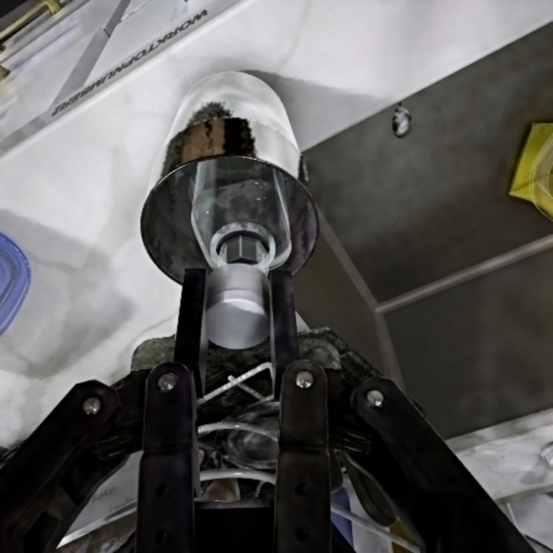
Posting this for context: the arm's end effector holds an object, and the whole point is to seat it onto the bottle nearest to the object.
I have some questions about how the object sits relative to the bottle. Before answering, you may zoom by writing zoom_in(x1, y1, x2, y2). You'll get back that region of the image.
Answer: zoom_in(190, 240, 300, 350)
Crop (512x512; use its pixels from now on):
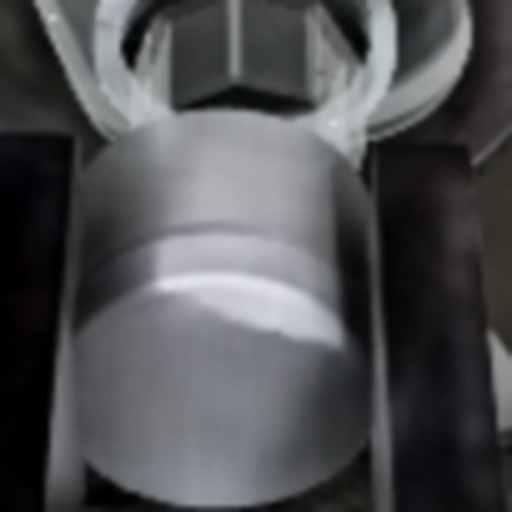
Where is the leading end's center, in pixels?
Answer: [221, 223]
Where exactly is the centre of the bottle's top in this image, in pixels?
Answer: [246, 160]
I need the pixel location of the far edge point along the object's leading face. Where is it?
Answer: [222, 333]
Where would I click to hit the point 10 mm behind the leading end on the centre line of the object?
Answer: [219, 315]
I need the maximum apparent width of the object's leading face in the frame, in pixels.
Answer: 305
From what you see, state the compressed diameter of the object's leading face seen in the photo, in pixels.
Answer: 226
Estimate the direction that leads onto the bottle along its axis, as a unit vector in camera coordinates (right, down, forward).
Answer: [-0.06, -0.68, 0.73]
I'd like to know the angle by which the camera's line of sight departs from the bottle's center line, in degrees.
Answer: 42
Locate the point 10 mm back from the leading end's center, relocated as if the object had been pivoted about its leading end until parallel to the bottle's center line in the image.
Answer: [221, 319]
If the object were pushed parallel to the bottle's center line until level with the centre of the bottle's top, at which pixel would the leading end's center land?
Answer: [221, 193]
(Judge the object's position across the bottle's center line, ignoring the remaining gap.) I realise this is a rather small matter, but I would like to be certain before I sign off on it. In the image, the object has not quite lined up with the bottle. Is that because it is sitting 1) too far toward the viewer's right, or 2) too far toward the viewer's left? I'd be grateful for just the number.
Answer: 2
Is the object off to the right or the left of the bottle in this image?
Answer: The left
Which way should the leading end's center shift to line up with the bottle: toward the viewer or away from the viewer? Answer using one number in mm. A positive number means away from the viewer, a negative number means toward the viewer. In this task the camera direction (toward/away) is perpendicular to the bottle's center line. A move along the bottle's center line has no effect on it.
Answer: -3.3
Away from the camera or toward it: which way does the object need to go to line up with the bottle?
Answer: toward
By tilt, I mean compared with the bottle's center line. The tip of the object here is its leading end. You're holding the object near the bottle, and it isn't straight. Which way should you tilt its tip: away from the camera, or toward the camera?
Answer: toward
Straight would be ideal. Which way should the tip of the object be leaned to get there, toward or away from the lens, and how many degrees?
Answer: Toward the lens, 2°
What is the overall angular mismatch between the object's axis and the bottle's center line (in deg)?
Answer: 2
